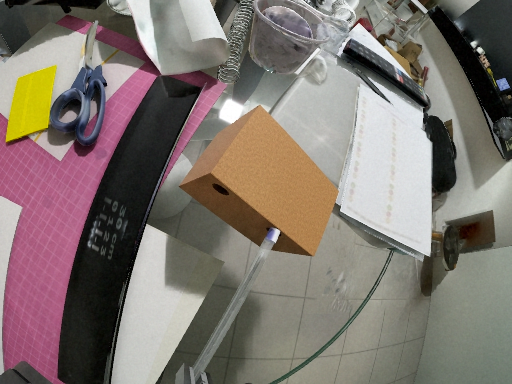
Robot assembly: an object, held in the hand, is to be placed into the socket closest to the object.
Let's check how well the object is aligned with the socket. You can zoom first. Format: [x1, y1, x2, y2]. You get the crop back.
[220, 180, 320, 280]
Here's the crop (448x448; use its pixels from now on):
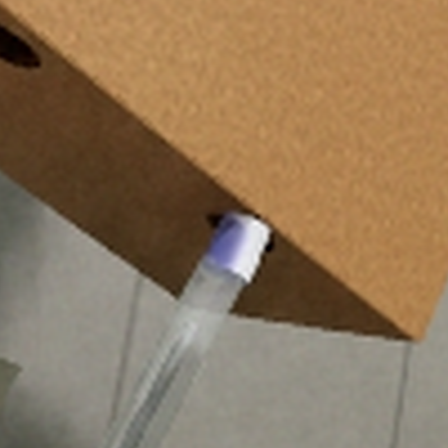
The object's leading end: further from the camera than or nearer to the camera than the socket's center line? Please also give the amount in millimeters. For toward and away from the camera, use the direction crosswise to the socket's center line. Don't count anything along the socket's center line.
Hard to tell from this view: probably between 13.0 mm nearer and 2.0 mm nearer. A closer look or another angle would help.
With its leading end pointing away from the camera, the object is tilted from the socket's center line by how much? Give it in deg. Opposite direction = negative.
+1
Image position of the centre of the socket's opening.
(240, 232)
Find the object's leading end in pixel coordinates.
(247, 222)
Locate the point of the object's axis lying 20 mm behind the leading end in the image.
(189, 336)
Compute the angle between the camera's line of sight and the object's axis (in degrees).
71
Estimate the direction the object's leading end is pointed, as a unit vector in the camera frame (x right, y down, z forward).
[0.45, -0.79, 0.42]
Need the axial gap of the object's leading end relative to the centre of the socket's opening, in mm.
0.0
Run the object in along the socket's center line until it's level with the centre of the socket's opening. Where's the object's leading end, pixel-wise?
(247, 221)
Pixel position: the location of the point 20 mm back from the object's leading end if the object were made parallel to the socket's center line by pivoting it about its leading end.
(189, 337)
